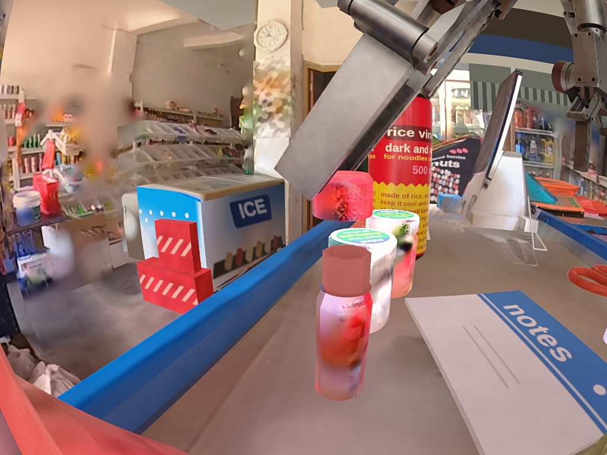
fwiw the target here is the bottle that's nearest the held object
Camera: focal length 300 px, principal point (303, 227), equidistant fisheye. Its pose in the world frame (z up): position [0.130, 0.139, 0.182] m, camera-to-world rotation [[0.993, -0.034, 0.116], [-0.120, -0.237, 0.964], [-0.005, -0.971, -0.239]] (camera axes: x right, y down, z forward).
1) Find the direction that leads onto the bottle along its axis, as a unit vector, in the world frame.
[0.00, 0.00, -1.00]
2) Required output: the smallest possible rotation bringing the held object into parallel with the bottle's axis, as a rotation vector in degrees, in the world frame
[-3, 2, 0]
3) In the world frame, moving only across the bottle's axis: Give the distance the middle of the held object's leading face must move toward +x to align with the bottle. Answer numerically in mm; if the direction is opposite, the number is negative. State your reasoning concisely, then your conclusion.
Move to the right ≈ 2.6 mm, along [0.97, -0.26, 0.00]
Move further from the camera ≈ -4.0 mm, along [0.26, 0.97, 0.00]
x: 2.6 × 0.97 + -4.0 × 0.26 = 1.5 mm
So: +1.5
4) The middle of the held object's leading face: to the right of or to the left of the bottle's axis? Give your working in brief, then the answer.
Leading end at (342, 213), bottle at (346, 251)
Gap along the axis ≈ 17.8 mm
Pushed straight on, it lands at (341, 249)
Its miss has a component of 5.4 px to the left
Scale that way ≈ 2.04 px/mm
Offset = 5.4 / 2.04 = 2.6 mm
So: left
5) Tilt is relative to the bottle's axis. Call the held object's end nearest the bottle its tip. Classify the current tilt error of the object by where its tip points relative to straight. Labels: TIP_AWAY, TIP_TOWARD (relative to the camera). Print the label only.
TIP_AWAY
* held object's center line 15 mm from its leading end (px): (342, 183)
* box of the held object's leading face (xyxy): [312, 206, 372, 222]
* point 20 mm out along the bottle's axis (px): (348, 211)
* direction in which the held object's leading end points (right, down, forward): [0.03, 0.95, 0.30]
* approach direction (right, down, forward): [0.01, 0.97, 0.24]
